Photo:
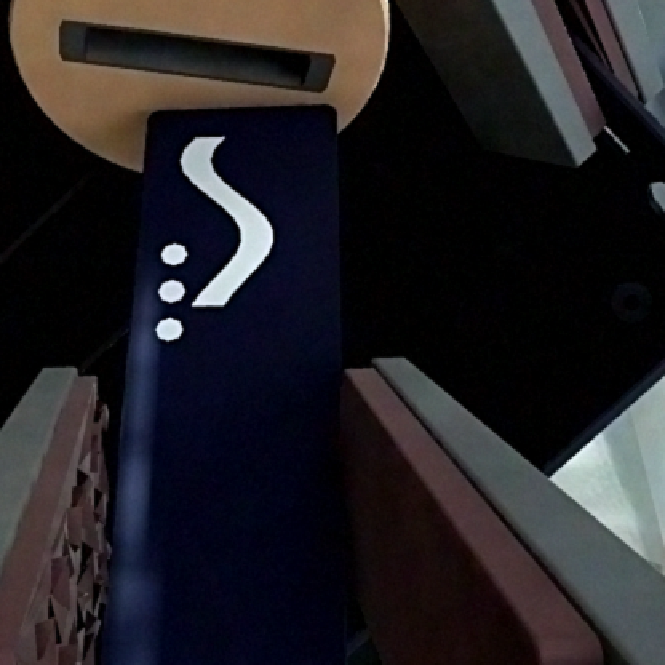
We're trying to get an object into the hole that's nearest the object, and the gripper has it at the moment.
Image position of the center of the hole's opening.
[196, 57]
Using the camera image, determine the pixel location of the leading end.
[241, 110]
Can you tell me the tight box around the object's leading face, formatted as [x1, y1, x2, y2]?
[147, 101, 337, 119]
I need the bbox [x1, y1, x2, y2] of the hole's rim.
[83, 25, 313, 87]
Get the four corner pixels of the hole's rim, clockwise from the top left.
[84, 25], [313, 54], [302, 87], [83, 59]
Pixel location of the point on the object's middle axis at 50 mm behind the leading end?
[230, 485]
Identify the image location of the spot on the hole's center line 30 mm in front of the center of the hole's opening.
[181, 274]
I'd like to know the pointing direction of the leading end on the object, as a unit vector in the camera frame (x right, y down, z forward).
[0.06, -0.91, 0.41]
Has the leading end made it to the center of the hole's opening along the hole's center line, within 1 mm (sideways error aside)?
Yes
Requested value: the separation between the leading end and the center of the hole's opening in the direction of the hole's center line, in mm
0.2 mm
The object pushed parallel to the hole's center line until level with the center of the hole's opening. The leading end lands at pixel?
[241, 109]
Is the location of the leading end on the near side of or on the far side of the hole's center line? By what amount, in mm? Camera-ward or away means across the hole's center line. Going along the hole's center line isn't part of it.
Far side, 7.8 mm
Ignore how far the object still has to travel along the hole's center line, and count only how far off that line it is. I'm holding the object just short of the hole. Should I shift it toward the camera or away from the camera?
I should shift it toward the camera.
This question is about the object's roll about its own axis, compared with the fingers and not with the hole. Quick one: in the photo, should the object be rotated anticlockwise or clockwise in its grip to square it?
It should be rotated clockwise in its grip.
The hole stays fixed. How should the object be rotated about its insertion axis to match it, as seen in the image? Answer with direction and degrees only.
clockwise 12 degrees
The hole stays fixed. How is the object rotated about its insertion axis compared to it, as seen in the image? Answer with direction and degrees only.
counterclockwise 12 degrees
